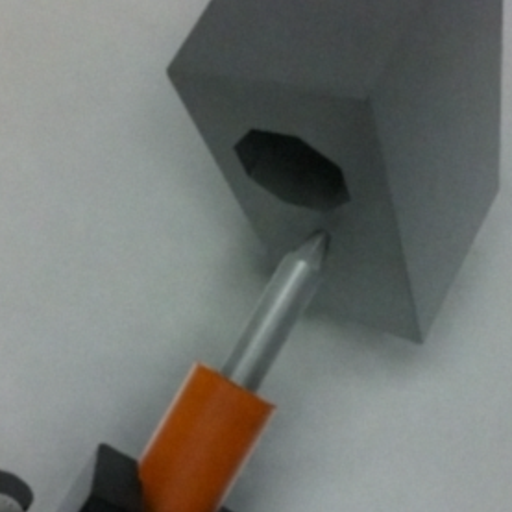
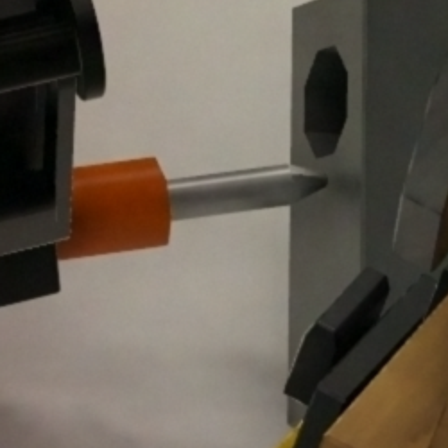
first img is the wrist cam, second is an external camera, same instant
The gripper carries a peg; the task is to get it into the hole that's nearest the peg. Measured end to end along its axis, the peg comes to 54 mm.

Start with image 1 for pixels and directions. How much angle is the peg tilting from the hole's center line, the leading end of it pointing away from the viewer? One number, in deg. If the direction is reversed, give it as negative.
-12
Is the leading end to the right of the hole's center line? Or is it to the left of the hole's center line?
Right
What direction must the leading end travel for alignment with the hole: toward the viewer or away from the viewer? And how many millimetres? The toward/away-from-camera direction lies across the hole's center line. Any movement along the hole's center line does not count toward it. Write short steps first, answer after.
Image 1: leading end at (324, 231), hole at (290, 172)
Image 2: leading end at (326, 179), hole at (325, 102)
Let g be the gap along the axis, d the offset away from image 1's camera, and s the offset to the right in image 1
s ≈ 8.2 mm
In image 1 it looks 4.9 mm out along the axis: 0.88 g + 0.47 d - 0.02 s = 4.9
In image 2 it looks 11.4 mm across the axis (down is positive): 0.94 d + 0.35 s = 11.4
Solving: g = 0.9 mm, d = 9.1 mm
Answer: Toward, 9.1 mm
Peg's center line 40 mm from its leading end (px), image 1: (190, 463)
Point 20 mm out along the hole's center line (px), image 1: (219, 296)
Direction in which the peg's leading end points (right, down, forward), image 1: [0.50, -0.87, -0.03]
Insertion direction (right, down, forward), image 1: [0.49, -0.85, 0.18]
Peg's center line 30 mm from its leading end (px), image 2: (131, 205)
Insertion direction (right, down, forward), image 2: [0.90, 0.06, 0.43]
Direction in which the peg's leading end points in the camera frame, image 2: [0.93, -0.13, 0.34]
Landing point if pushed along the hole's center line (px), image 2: (331, 179)
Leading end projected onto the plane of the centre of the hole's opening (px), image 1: (327, 226)
